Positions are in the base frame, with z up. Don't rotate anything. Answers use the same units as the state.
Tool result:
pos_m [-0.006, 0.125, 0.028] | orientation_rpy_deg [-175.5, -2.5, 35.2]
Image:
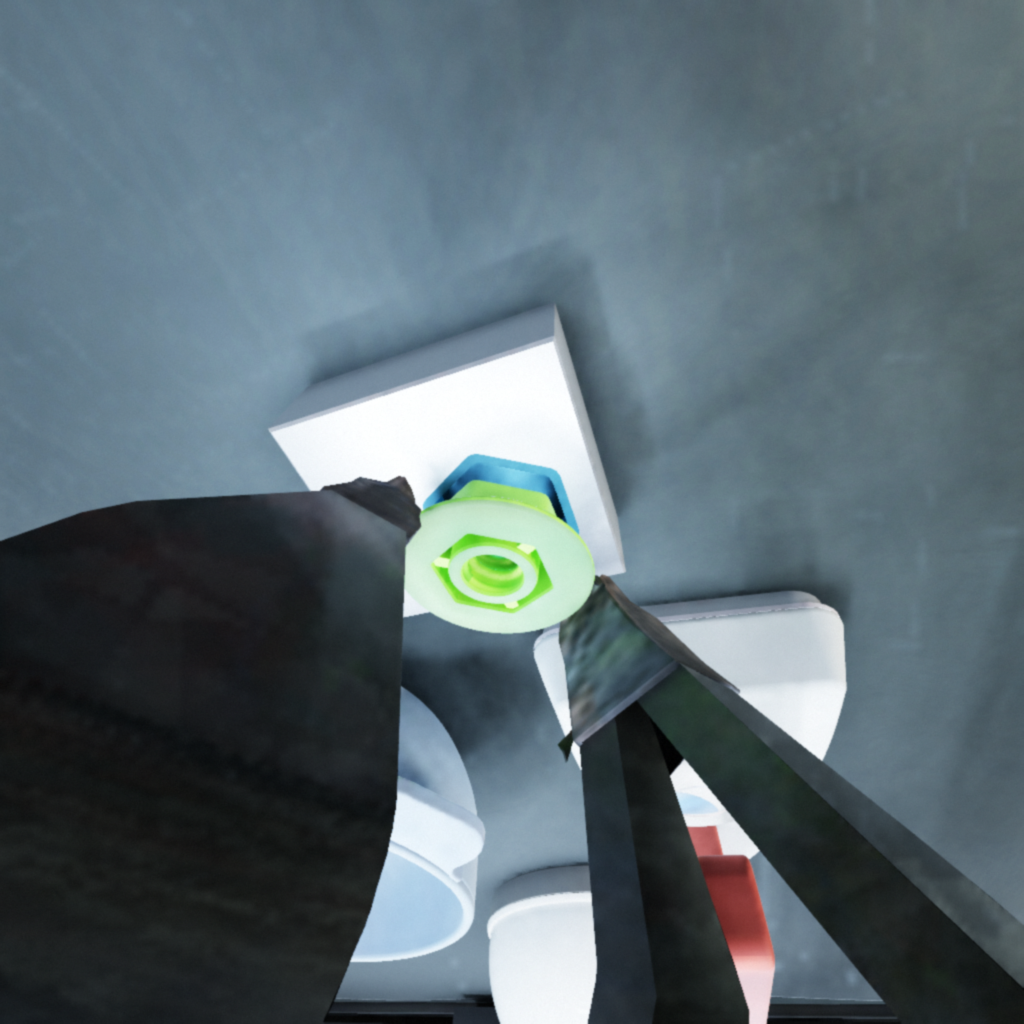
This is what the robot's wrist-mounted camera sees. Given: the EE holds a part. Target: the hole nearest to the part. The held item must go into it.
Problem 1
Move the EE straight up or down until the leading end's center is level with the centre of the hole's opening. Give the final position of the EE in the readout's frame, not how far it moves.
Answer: [-0.006, 0.125, 0.025]
